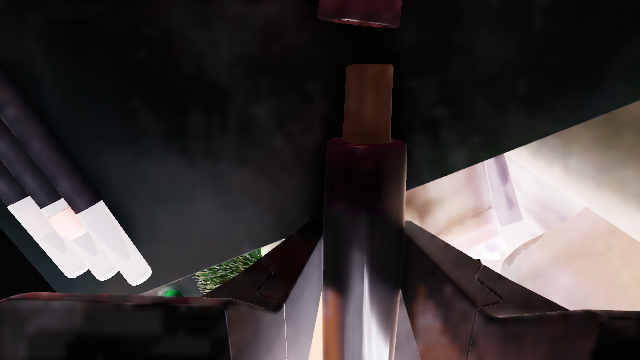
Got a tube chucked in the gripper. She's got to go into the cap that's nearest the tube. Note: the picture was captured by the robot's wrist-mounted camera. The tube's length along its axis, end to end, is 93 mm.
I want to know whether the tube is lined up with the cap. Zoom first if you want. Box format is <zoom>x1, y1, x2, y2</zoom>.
<zoom>240, 0, 510, 270</zoom>
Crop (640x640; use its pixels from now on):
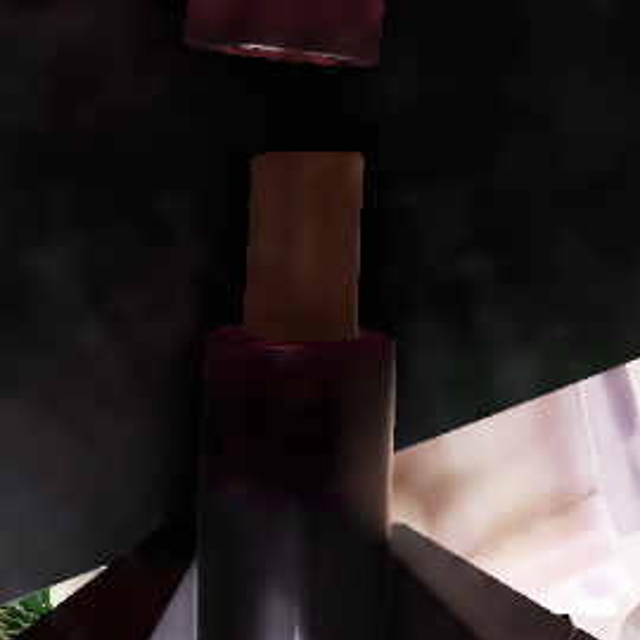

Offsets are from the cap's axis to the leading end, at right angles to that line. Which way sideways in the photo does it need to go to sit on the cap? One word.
left

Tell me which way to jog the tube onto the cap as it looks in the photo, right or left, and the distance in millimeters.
Left, 4.3 millimeters

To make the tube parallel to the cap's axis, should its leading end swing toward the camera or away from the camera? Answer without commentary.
Toward

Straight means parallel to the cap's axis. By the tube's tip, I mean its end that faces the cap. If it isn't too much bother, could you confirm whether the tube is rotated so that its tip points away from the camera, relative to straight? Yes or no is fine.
Yes

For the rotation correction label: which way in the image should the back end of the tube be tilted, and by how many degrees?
Left, 7°

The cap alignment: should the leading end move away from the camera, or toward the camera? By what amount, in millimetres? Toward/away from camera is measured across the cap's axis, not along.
Can't tell exactly from this view: somewhere between 7.0 mm toward and 6.0 mm away. I'd look again from closer, or from another side.
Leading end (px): (307, 153)
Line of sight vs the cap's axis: 86°
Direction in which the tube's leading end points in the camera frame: [0.00, -0.96, -0.27]
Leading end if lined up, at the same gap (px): (266, 149)
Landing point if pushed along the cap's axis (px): (321, 62)
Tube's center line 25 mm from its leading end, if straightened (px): (272, 377)
